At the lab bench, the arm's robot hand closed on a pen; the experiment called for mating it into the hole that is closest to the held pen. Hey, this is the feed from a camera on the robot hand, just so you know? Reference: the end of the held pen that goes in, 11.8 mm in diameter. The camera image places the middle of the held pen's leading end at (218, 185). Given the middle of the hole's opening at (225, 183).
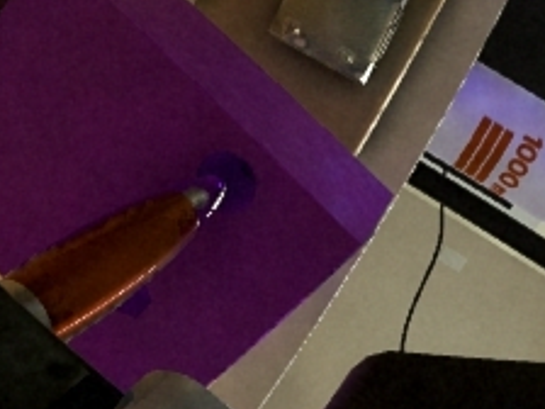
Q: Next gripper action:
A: Tilt the pen's rear end 7° to the right and 7° toward the top of the picture, pivoting on its leading end. Move the pen 1 mm to the right. Then guide it straight in.
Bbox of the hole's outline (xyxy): [196, 151, 255, 214]
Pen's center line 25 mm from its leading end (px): (140, 237)
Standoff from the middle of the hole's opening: 2 mm
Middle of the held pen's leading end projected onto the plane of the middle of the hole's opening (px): (222, 182)
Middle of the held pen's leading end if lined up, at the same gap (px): (221, 185)
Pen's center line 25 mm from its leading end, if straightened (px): (157, 223)
